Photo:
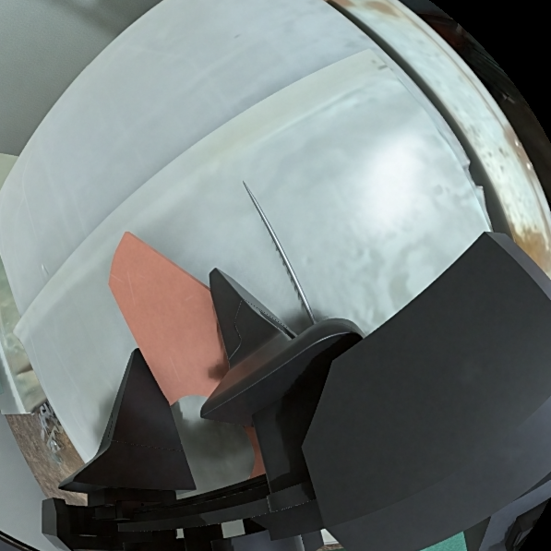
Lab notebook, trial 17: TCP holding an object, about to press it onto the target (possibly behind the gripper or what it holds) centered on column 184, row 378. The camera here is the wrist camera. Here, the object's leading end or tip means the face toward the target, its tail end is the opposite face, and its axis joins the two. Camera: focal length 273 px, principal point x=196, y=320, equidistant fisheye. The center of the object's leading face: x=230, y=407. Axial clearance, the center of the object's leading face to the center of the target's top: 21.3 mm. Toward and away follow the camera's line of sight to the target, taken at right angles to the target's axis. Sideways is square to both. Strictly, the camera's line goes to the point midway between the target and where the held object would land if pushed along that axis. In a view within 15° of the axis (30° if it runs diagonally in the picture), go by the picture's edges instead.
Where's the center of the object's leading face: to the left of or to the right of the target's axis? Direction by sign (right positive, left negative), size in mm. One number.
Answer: +27
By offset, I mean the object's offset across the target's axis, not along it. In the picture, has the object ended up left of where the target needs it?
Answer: No
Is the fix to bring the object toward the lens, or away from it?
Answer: Away from the lens, 23 mm.
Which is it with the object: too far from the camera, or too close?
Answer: Too close to the camera, 23 mm.
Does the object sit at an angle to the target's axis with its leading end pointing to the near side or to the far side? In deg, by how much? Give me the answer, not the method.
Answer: 1 degree to the near side
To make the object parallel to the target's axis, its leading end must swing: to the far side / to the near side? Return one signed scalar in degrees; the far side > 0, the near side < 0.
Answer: +1
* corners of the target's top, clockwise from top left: x=16, y=331, x=370, y=49, x=520, y=419, x=109, y=497
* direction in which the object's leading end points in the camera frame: [0.46, -0.25, 0.85]
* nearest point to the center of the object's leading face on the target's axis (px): x=164, y=395
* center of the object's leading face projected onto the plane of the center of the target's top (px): x=244, y=387
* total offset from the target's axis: 36 mm
